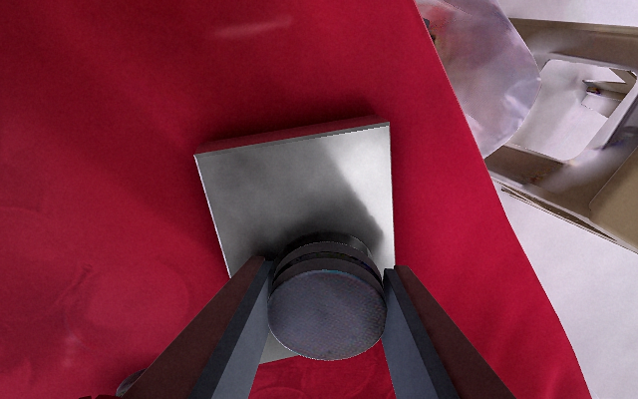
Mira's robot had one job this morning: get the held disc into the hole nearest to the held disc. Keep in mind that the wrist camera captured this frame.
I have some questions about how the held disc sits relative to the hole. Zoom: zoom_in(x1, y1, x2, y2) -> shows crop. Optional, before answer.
zoom_in(200, 180, 410, 390)
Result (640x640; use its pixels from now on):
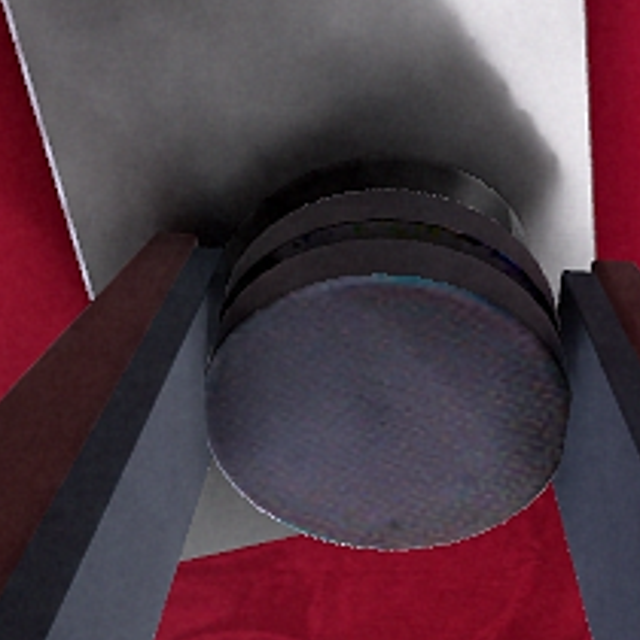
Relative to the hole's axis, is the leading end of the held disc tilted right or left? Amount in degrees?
Right, 12°
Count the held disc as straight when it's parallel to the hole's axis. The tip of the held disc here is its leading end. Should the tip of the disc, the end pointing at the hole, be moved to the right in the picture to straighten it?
No
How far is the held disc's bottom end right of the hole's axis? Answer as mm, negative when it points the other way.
0.6
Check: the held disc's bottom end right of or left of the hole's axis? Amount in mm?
Right, 0.6 mm
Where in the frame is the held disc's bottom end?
(388, 326)
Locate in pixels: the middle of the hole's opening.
(374, 298)
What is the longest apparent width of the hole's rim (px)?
330 px
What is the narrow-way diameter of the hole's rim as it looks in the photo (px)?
264 px
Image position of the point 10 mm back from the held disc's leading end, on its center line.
(385, 400)
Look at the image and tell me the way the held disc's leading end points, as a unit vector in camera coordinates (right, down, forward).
[0.05, -0.44, 0.89]
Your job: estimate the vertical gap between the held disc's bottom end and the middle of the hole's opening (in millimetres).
5.7 mm
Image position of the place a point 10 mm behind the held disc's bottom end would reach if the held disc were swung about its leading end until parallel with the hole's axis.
(409, 395)
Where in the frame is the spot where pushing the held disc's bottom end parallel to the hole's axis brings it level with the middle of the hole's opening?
(378, 292)
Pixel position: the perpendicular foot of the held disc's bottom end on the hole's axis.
(384, 333)
